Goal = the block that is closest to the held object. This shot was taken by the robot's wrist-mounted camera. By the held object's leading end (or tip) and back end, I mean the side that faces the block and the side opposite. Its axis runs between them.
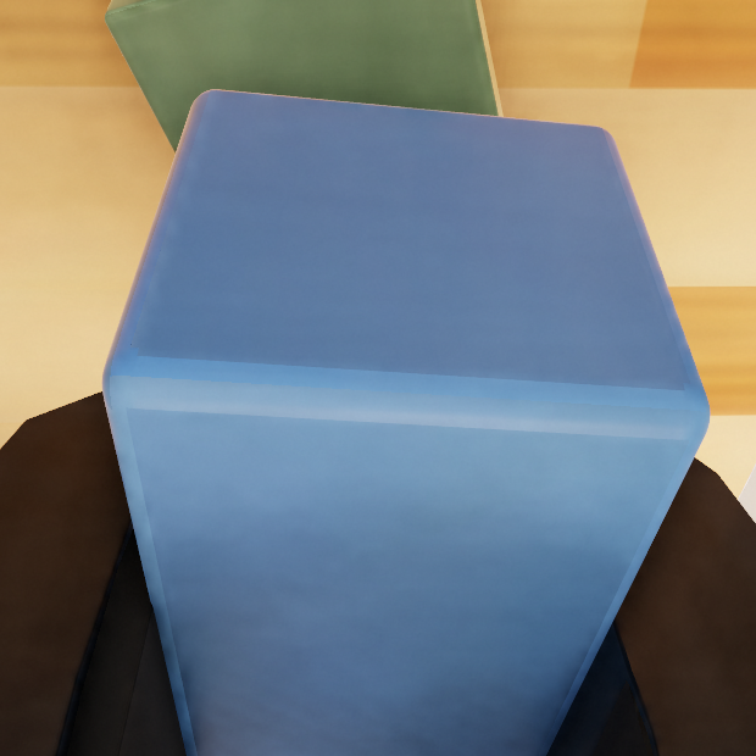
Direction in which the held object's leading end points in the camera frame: [-0.03, -0.72, 0.69]
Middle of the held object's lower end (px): (379, 422)
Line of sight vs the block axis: 37.7 deg
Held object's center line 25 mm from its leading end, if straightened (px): (377, 674)

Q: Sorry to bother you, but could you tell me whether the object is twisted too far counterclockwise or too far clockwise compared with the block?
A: Clockwise
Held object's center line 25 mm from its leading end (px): (377, 661)

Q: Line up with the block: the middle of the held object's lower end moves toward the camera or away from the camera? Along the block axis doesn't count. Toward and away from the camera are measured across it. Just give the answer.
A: Toward

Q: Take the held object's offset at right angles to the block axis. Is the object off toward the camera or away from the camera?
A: away from the camera

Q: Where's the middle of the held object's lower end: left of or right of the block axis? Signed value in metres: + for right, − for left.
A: -0.0001
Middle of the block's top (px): (381, 267)
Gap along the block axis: 0.0186 m

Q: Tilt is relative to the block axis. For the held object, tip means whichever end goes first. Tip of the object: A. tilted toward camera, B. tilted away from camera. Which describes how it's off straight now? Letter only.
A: B

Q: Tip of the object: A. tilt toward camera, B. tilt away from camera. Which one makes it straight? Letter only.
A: A
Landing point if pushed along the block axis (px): (380, 292)

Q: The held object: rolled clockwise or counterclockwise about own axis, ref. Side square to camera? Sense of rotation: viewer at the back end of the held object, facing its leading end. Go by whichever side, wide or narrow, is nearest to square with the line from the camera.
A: Clockwise
